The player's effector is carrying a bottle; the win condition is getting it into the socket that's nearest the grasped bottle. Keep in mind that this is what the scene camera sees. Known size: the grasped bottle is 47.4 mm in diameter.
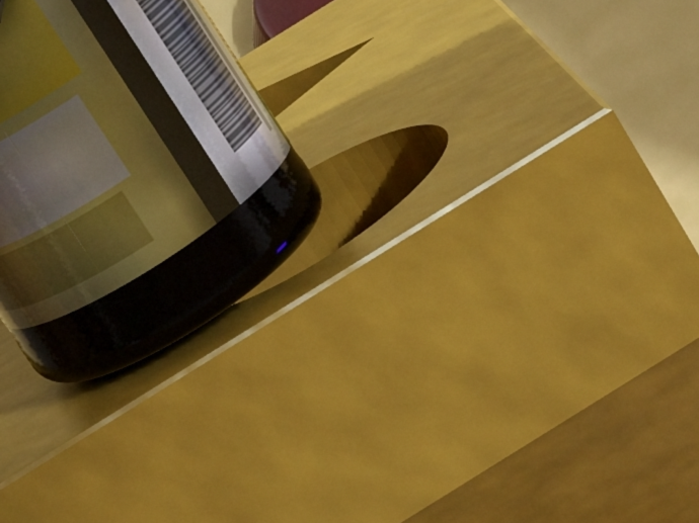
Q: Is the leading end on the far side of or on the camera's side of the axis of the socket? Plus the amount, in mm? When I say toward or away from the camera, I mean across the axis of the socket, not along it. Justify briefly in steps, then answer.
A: Leading end at (189, 295), socket at (302, 219)
Gap along the axis ≈ 0.9 mm
Pushed straight in, it lands at (193, 300)
Its miss has a component of 9.7 px towards the camera
Scale that way ≈ 1.77 px/mm
Offset = 9.7 / 1.77 = 5.5 mm
Answer: camera's side, 5.5 mm
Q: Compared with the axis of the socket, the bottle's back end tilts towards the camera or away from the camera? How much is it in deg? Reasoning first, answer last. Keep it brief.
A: Leading end at (189, 295)
30 mm back along its center line: (72, 118)
If it were straight, that would be at (74, 118)
The difference has a component of 1.6 px away from the camera
At about 1.39 px/mm, that's 1.6 / 1.39 = 1.2 mm
Its back end leans asin(1.2 / 30) = 2° that way, so its leading end points towards the camera
Answer: away, 2°
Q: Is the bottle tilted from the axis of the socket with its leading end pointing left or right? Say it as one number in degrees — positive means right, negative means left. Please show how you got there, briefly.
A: Leading end at (189, 295)
30 mm back along its center line: (72, 118)
If it were straight, that would be at (74, 118)
The difference has a component of 1.8 px left
At about 7.26 px/mm, that's 1.8 / 7.26 = 0.2 mm
Its back end leans asin(0.2 / 30) = 0° that way
Answer: 0
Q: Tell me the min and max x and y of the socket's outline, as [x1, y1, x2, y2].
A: [158, 125, 447, 317]
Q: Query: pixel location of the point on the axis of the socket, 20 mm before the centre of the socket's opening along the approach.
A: (228, 103)
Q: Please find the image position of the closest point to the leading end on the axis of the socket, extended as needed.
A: (299, 214)
